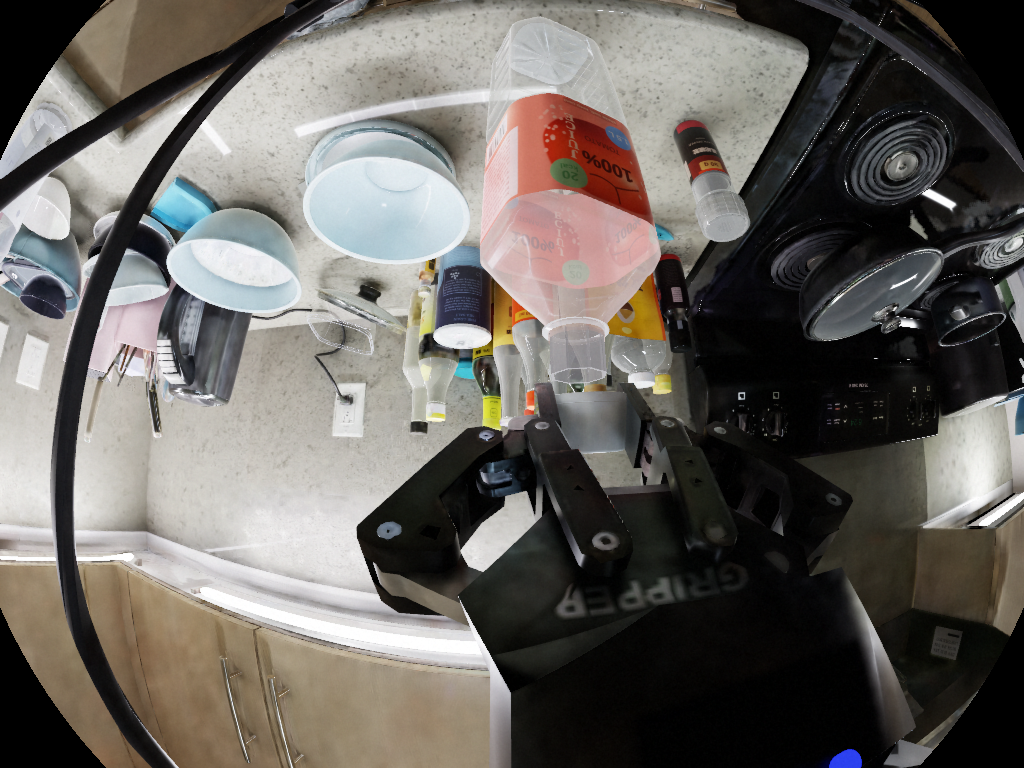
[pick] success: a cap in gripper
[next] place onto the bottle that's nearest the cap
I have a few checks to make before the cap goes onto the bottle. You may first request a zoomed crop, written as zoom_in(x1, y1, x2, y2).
zoom_in(500, 320, 690, 510)
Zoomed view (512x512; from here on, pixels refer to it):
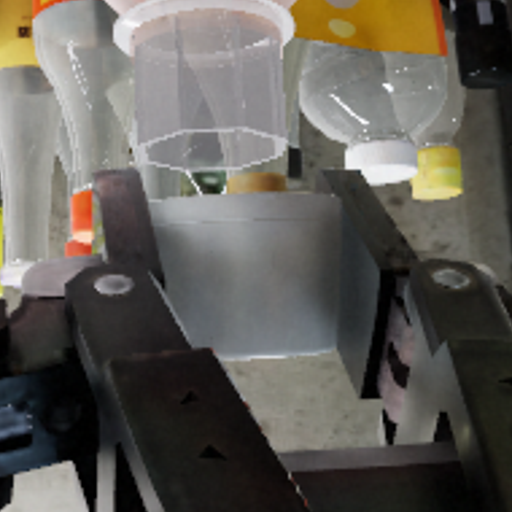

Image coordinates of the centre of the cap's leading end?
(237, 203)

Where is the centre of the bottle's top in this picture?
(211, 151)

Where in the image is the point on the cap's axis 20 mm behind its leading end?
(242, 332)

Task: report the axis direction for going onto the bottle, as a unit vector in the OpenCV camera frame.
[0.00, -0.97, 0.26]

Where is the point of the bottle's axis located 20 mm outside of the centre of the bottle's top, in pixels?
(216, 266)

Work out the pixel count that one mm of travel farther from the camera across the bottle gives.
1.6

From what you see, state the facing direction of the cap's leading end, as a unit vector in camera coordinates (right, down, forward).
[-0.02, -0.99, 0.13]

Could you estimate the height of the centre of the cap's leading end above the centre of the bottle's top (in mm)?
12.5 mm

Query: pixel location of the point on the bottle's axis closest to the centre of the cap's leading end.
(215, 222)

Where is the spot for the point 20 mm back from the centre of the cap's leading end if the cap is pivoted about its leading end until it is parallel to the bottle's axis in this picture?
(243, 331)

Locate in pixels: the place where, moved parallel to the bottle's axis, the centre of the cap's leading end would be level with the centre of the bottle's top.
(233, 127)

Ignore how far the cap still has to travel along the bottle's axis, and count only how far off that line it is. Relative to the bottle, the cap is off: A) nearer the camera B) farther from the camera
A

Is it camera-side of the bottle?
Yes.

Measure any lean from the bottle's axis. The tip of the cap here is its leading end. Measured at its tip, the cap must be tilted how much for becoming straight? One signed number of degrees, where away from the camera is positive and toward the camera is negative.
+8°

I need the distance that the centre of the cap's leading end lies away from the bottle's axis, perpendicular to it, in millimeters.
13.7 mm
